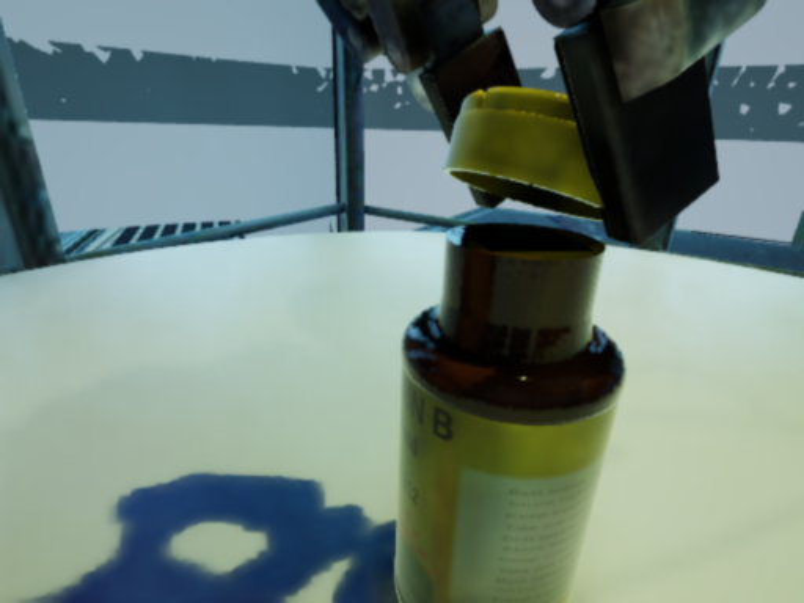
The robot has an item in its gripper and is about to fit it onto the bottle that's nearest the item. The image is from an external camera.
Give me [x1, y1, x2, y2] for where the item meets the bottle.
[390, 40, 710, 360]
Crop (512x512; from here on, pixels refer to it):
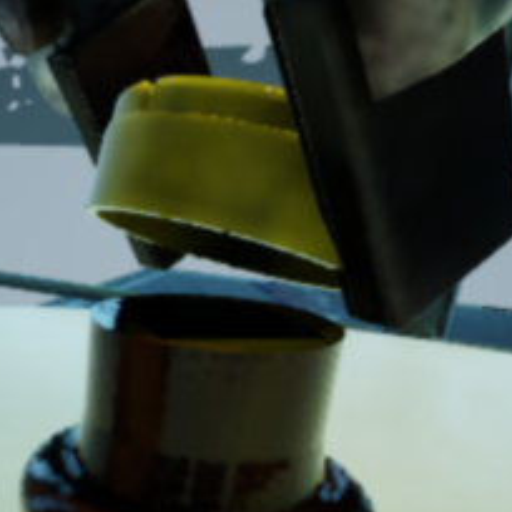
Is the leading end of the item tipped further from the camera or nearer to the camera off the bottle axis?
nearer
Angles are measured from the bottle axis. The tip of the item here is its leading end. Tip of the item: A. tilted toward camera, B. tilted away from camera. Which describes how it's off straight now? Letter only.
A
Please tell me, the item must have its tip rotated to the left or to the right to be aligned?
To the right.
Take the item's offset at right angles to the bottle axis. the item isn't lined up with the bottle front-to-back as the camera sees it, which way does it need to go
forward, toward the camera
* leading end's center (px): (223, 251)
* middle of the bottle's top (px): (212, 318)
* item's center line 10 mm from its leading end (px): (248, 177)
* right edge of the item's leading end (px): (371, 292)
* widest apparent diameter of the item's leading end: 300 px
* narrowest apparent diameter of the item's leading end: 34 px
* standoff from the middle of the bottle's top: 7.7 mm
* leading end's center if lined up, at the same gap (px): (220, 259)
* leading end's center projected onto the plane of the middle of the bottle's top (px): (215, 306)
